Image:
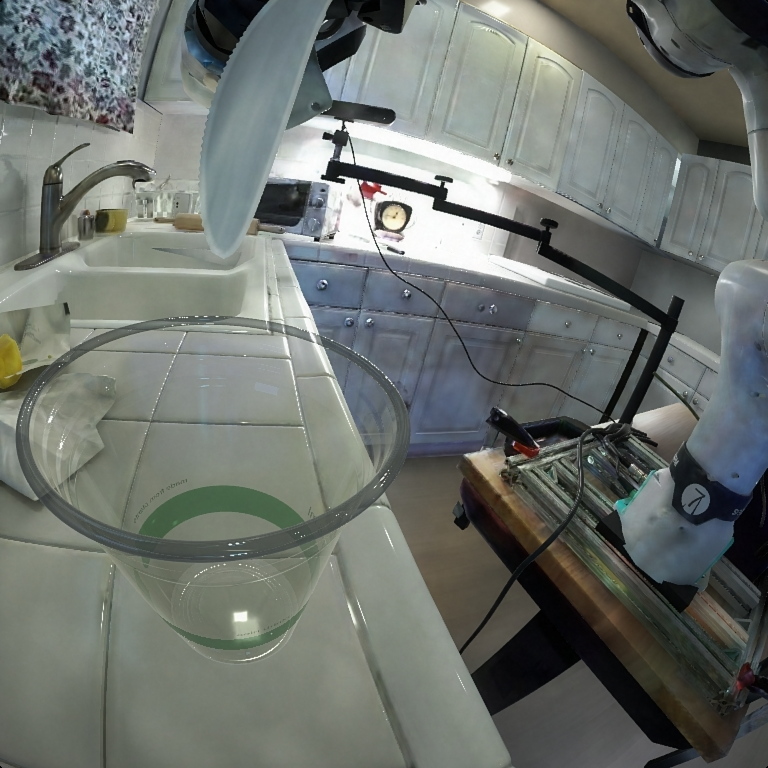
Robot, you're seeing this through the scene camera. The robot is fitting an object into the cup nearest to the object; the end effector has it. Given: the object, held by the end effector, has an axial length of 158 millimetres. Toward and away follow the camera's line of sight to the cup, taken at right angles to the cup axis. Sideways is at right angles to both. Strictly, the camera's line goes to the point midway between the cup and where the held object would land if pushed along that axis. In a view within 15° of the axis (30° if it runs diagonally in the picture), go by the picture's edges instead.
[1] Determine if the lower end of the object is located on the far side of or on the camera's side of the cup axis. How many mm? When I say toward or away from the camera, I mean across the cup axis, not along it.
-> Camera's side, 2.2 mm
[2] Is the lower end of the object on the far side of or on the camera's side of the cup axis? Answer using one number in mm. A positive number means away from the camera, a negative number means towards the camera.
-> -2.2
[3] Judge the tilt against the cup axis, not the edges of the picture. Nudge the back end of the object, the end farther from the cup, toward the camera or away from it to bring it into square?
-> Toward the camera
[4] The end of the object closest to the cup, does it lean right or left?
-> It leans left.
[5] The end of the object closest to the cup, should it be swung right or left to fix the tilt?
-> It should be swung right.
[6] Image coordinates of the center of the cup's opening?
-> [211, 381]
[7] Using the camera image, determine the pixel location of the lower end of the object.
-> [220, 257]
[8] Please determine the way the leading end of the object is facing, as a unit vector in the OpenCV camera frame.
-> [-0.28, 0.90, 0.33]
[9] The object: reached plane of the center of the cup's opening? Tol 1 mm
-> No
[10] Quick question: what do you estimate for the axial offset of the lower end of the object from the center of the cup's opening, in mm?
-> 29.2 mm
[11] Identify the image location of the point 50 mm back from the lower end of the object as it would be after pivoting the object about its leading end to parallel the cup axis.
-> [268, 20]
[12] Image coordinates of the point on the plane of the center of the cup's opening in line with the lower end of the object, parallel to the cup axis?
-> [215, 386]
